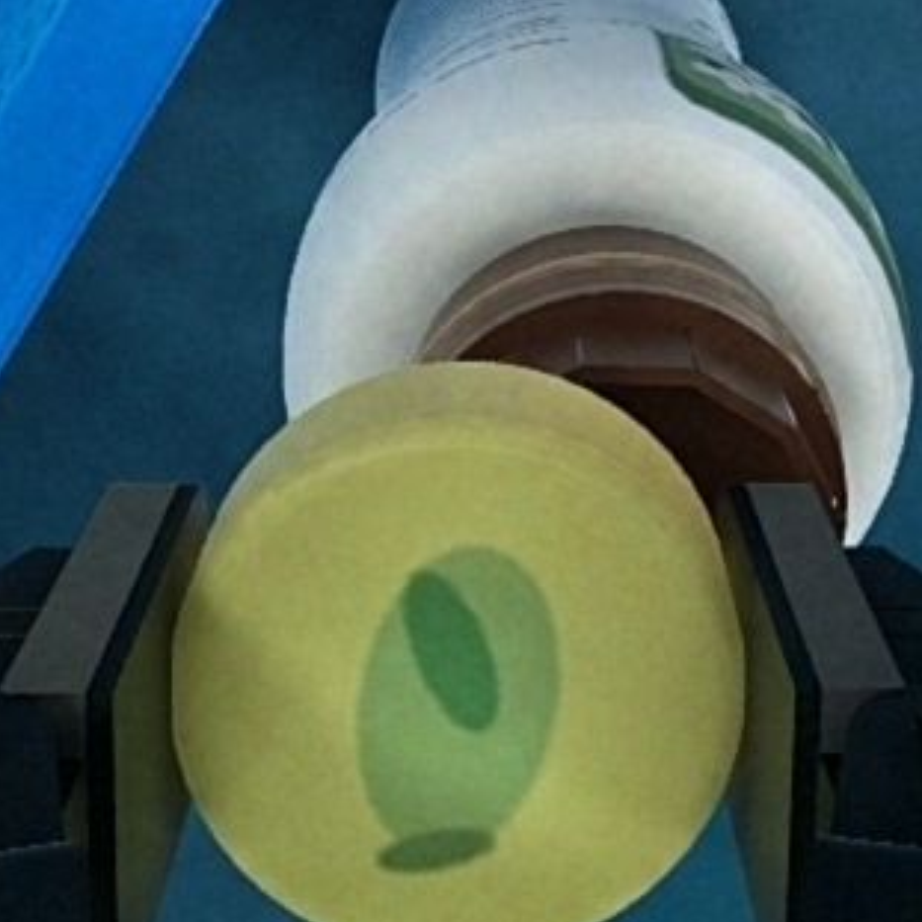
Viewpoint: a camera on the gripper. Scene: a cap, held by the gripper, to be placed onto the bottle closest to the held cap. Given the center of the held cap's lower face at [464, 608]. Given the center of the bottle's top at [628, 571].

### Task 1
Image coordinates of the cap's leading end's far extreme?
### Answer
[477, 849]

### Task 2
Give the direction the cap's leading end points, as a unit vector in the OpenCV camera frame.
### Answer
[-0.04, -0.17, 0.98]

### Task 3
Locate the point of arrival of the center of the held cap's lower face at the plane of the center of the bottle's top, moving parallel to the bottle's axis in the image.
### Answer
[465, 587]

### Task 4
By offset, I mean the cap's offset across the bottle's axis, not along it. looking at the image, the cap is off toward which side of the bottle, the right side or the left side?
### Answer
the left side

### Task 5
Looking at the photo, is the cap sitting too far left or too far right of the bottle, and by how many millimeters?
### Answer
Too far left, 12.7 mm

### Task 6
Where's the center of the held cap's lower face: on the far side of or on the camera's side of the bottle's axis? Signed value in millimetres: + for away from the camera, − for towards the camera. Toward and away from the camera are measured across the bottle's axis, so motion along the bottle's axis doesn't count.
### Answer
0.5

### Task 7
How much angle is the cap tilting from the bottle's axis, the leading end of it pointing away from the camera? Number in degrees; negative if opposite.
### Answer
0

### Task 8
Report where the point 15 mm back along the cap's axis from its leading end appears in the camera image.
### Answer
[458, 701]

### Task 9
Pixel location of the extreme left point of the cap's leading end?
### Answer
[200, 622]

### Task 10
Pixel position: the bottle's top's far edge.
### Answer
[636, 773]
